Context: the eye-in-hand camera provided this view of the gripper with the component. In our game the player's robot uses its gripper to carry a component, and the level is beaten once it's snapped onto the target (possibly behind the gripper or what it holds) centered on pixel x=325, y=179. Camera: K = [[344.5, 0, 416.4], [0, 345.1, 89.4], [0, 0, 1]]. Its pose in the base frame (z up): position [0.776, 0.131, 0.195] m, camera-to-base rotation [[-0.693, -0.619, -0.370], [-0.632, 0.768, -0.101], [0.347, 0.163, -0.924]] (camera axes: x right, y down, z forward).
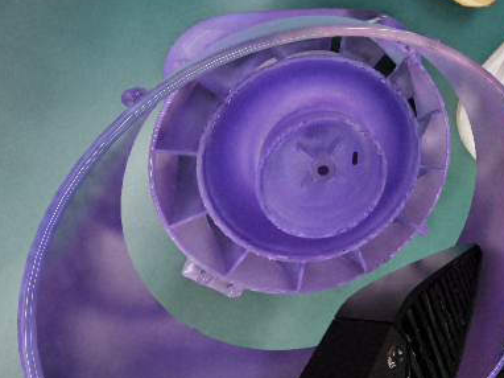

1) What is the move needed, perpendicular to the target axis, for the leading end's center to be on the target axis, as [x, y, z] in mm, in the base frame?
[0.8, -0.2, 0.0]

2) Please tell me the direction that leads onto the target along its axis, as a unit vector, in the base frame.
[0.00, 0.00, -1.00]

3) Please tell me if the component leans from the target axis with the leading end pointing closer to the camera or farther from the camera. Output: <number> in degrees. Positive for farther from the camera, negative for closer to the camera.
+1

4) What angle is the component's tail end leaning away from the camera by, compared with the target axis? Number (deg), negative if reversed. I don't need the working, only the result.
-1

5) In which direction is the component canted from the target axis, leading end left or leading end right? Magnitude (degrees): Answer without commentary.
left, 1 degree

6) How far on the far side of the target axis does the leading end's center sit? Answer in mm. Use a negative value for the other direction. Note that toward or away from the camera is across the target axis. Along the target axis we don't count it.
+0.8

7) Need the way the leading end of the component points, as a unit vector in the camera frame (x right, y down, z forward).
[-0.37, -0.14, 0.92]

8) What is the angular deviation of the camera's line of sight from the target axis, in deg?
24 degrees

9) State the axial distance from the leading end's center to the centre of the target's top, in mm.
10.2 mm

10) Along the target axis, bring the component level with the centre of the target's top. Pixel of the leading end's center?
(326, 181)

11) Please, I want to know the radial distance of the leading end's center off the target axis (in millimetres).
0.9 mm
